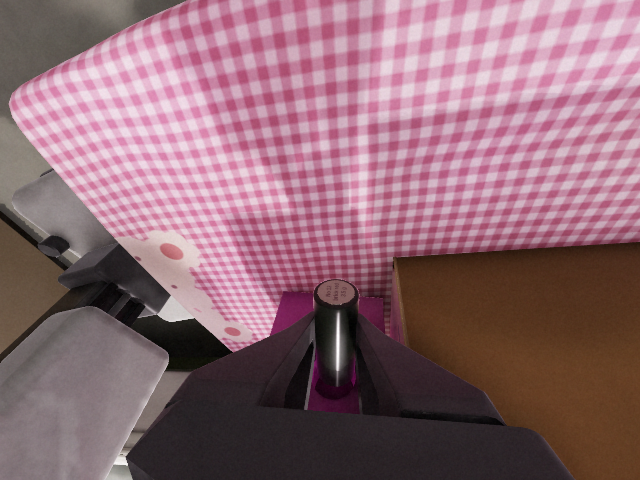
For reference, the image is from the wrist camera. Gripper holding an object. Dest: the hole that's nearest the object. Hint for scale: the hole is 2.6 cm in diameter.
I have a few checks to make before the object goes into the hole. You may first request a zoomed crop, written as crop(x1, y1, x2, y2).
crop(250, 240, 430, 420)
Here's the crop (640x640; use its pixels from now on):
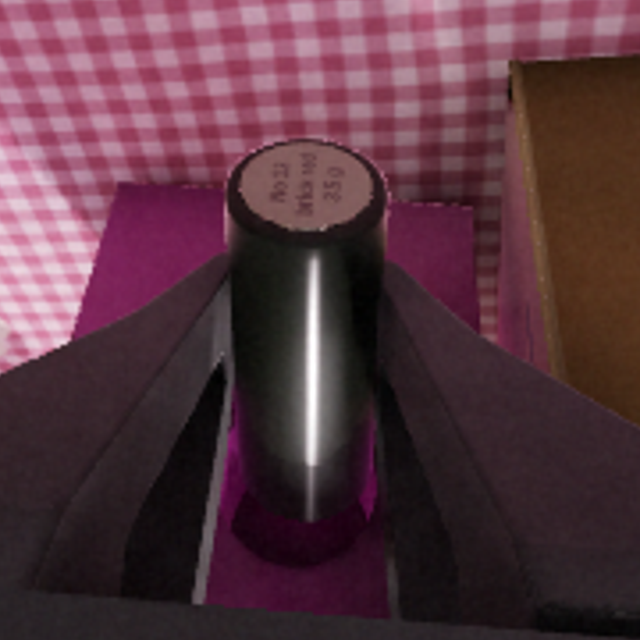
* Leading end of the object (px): (304, 453)
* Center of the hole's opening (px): (295, 476)
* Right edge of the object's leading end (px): (372, 452)
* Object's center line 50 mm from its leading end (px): (305, 204)
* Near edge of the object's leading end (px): (309, 521)
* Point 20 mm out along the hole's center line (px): (291, 421)
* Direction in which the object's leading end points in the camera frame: [0.03, 0.89, 0.46]
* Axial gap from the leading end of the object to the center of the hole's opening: 9.1 mm
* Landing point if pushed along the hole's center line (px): (305, 477)

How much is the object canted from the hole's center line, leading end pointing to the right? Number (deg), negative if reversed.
-2

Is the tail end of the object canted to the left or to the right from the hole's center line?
Right

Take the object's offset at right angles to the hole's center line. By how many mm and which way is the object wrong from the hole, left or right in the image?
1.6 mm right

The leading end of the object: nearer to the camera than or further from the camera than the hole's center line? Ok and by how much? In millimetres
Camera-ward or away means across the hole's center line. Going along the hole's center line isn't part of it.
Nearer, 0.2 mm

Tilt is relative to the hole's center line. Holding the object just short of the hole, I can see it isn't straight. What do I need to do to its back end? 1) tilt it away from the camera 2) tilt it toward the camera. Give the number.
2

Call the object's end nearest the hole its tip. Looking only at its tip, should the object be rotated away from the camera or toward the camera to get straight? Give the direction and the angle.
Away from the camera, 13°
